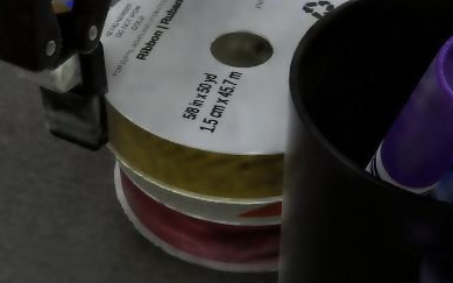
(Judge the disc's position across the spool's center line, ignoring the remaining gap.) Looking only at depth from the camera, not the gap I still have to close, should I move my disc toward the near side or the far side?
Toward the far side.
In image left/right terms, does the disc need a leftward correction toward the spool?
No
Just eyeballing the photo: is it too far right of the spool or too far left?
It's too far left.
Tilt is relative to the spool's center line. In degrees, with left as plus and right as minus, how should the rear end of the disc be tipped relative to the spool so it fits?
+2°
